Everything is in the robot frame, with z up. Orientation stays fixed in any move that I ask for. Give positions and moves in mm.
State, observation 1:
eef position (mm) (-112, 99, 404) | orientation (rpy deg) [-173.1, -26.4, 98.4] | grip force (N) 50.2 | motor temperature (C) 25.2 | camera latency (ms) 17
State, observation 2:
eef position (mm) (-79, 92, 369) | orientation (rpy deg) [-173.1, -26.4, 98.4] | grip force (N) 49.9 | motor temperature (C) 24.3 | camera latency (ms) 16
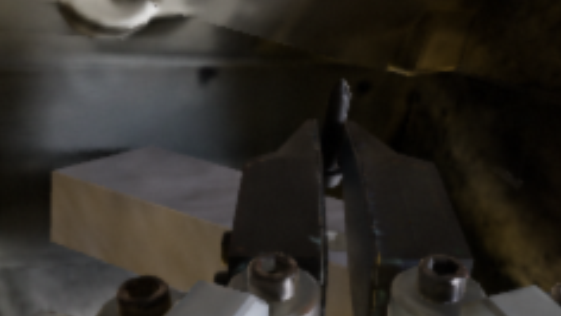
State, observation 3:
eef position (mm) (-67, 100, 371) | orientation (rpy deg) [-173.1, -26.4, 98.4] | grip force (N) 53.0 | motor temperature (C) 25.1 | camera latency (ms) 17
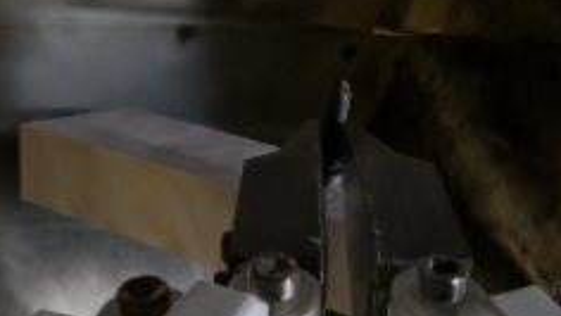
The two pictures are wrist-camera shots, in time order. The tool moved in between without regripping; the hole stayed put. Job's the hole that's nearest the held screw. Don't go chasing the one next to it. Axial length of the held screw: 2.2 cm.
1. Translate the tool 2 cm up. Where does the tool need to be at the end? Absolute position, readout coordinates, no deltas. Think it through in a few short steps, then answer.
Now at (-67, 100, 371)
Move by (0, 0, 20)
x: -67 + 0 = -67
y: 100 + 0 = 100
z: 371 + 20 = 391
Final answer: (-67, 100, 391)
